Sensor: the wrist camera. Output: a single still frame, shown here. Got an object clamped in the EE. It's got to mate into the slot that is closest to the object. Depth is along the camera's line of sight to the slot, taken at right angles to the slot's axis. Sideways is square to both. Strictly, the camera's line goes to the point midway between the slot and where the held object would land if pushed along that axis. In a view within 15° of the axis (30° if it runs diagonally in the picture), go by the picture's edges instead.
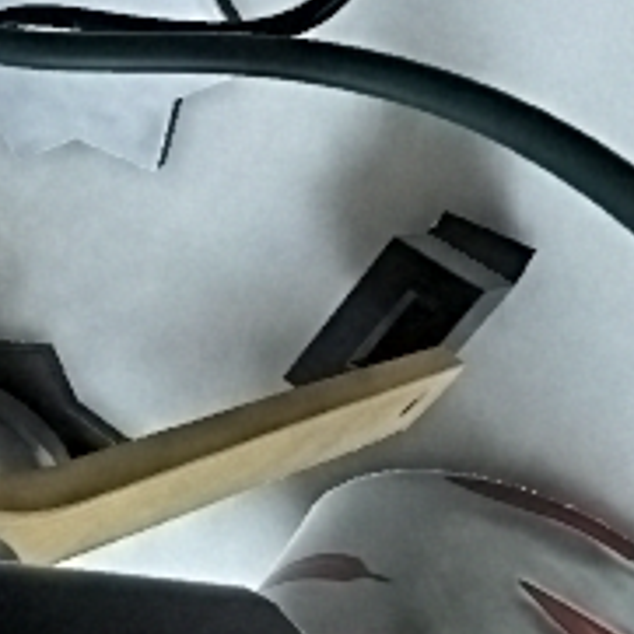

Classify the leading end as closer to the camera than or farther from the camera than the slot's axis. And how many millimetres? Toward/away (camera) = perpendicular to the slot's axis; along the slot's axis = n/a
closer, 3.7 mm
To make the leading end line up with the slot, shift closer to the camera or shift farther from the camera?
farther
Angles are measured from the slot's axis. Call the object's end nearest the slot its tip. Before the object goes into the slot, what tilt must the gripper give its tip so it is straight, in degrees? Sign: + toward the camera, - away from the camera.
-3°
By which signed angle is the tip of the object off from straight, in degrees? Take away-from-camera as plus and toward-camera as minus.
-3°
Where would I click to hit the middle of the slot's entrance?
[392, 334]
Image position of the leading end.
[428, 386]
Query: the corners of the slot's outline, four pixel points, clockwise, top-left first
[409, 289], [435, 306], [374, 379], [350, 361]
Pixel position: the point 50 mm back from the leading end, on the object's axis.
[354, 413]
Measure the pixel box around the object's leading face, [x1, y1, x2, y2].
[391, 350, 464, 420]
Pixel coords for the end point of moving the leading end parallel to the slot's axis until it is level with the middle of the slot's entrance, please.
[432, 384]
